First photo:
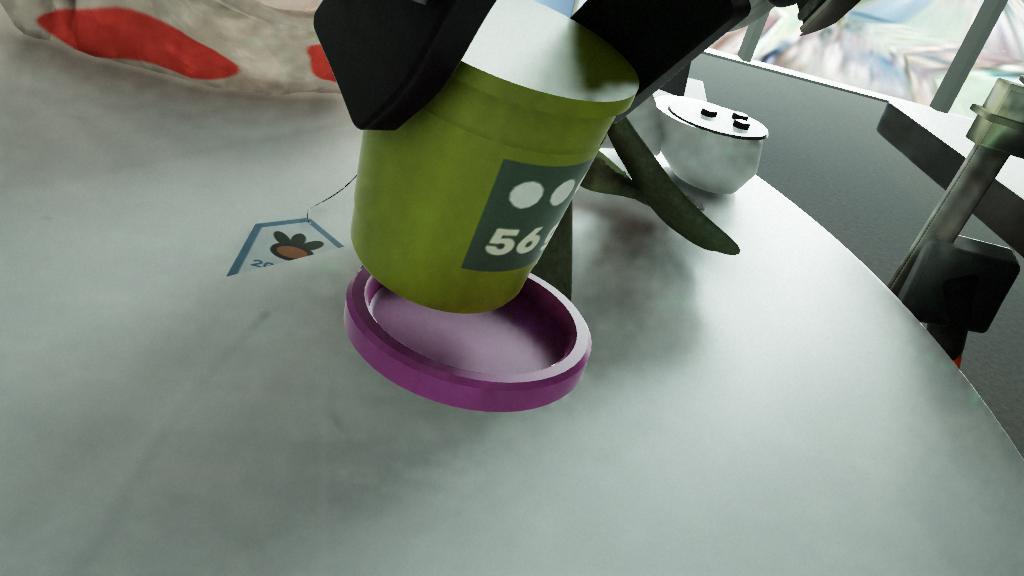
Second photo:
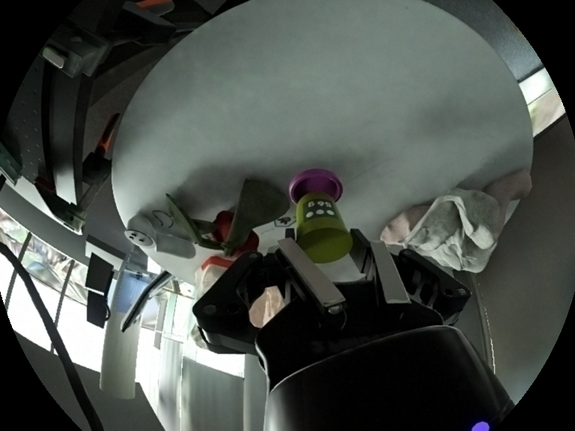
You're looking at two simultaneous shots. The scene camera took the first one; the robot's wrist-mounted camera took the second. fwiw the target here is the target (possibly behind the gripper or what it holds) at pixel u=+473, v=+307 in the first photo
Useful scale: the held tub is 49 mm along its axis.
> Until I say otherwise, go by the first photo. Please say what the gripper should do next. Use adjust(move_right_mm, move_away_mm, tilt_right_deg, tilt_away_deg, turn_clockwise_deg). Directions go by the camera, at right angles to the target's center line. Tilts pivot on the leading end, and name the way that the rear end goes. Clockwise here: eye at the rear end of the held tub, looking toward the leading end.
adjust(9.5, -8.8, -6, 7, 0)

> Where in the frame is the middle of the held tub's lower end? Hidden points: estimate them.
(437, 255)

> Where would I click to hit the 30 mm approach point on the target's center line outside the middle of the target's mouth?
(509, 170)

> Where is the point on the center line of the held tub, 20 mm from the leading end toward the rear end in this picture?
(467, 174)

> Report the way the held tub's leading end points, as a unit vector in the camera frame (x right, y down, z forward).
[-0.34, 0.76, 0.56]

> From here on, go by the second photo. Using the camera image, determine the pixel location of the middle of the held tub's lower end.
(316, 206)

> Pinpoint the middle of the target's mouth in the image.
(316, 193)

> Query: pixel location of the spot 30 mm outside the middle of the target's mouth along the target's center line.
(319, 219)

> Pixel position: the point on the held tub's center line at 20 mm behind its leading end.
(318, 221)

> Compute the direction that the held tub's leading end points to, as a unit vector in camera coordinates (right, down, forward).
[0.00, -0.69, 0.72]

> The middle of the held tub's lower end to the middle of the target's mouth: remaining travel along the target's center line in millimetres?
5.0 mm

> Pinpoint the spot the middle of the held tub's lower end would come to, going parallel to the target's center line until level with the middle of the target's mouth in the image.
(315, 202)

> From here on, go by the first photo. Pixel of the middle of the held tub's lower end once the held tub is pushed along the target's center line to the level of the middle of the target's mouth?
(433, 276)
